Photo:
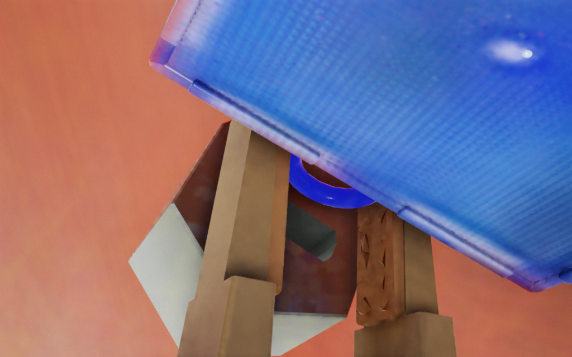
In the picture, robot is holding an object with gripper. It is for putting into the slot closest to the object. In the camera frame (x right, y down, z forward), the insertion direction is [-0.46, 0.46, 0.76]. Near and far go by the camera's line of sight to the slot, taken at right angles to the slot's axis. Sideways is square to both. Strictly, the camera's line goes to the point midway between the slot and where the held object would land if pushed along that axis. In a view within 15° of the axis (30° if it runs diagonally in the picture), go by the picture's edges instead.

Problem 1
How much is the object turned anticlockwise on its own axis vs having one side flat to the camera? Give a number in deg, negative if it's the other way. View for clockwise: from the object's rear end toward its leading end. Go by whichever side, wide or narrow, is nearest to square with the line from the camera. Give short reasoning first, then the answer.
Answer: Across its leading end, its midline runs from (285, 179) to (330, 205)
Square to the camera, that would run from (290, 172) to (325, 212)
So it's rolled about 23° anticlockwise
Final answer: 23

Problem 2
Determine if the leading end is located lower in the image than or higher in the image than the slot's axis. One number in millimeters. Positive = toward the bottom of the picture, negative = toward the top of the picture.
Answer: -0.2

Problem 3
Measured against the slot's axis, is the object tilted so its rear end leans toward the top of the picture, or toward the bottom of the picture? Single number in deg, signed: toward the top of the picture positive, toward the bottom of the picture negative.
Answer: -1

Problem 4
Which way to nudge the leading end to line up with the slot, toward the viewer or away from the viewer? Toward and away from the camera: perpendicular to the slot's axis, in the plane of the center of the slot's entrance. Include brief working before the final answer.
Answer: Leading end at (307, 192), slot at (283, 216)
Gap along the axis ≈ 8.6 mm
Pushed straight in, it lands at (288, 210)
Its miss has a component of 6.6 px away from the viewer
Scale that way ≈ 3.77 px/mm
Offset = 6.6 / 3.77 = 1.8 mm
Final answer: toward

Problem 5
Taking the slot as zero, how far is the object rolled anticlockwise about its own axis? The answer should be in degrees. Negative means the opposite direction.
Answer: 5

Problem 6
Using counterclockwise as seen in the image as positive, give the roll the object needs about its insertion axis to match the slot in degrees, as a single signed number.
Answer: -5

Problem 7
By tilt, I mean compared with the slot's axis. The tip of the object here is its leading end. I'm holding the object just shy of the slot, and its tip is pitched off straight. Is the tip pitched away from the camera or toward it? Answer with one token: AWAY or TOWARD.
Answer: AWAY

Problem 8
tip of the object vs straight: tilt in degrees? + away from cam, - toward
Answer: +3°

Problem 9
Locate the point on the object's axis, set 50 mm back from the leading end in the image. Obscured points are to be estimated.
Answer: (476, 44)

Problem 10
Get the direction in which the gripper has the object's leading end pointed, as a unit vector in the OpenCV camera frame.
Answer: [-0.44, 0.42, 0.79]

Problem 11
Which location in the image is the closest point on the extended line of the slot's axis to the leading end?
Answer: (303, 197)

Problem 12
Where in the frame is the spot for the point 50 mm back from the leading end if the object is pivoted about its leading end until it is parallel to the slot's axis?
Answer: (479, 32)
